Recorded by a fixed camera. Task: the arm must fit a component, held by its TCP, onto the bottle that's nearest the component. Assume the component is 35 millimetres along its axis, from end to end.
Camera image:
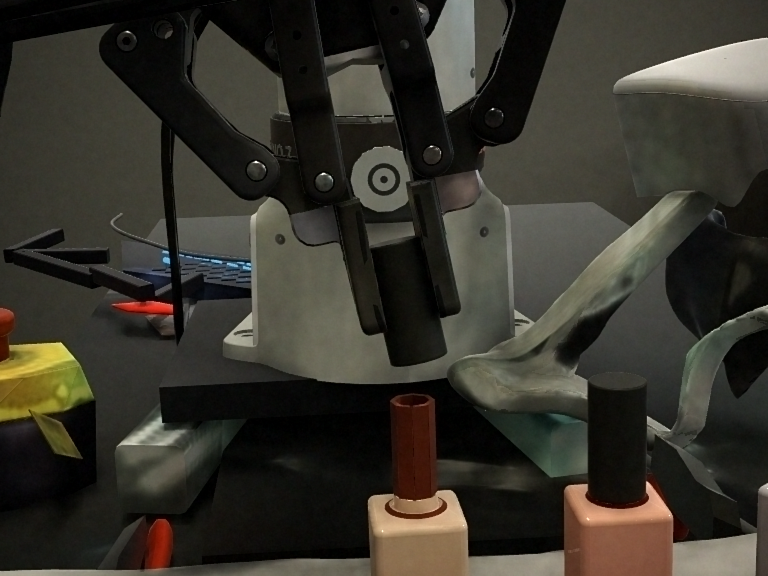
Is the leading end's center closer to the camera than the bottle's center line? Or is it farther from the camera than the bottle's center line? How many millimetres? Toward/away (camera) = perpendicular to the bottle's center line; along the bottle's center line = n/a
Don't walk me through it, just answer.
Farther, 4.7 mm

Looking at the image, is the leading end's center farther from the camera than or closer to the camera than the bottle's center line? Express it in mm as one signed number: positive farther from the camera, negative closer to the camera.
4.7

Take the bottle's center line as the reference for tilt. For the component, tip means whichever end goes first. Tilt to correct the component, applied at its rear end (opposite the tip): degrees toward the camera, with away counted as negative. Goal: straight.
6°

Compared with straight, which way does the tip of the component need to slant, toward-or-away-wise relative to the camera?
Away from the camera

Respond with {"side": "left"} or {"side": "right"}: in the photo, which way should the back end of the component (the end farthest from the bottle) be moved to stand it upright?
{"side": "right"}

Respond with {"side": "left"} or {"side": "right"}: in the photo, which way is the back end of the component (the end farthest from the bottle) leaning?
{"side": "left"}

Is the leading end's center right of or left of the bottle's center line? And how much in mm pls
Right, 2.4 mm

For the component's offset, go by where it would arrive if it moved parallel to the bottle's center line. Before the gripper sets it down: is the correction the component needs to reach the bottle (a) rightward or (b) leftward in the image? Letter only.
b

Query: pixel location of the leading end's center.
(419, 358)

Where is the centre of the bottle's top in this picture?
(412, 400)

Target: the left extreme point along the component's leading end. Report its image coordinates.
(390, 365)

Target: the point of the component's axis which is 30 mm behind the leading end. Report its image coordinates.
(395, 257)

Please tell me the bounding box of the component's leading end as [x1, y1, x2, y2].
[390, 350, 447, 367]

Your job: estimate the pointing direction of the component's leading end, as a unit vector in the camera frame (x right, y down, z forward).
[0.22, 0.97, 0.11]

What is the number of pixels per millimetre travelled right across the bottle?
3.5

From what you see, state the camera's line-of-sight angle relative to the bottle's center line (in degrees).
72°

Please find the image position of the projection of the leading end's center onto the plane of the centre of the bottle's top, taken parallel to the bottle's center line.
(420, 394)
